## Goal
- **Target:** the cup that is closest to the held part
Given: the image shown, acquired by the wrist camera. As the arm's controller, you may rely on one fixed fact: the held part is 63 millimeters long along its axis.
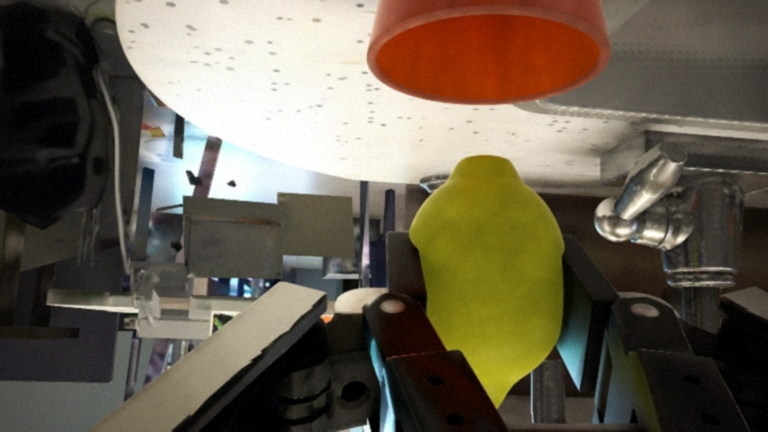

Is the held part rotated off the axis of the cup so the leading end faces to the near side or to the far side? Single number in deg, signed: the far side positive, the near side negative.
0.1
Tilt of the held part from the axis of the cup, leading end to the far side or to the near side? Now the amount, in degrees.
far side, 0.1°
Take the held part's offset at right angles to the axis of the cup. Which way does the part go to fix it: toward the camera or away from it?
Toward the camera, 7.6 mm.
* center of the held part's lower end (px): (484, 156)
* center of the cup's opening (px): (485, 66)
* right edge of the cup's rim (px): (599, 64)
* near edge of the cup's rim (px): (485, 15)
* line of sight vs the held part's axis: 74.9°
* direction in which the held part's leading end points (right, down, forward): [0.03, -0.98, 0.17]
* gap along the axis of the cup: 20.7 mm
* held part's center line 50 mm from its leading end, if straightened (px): (482, 361)
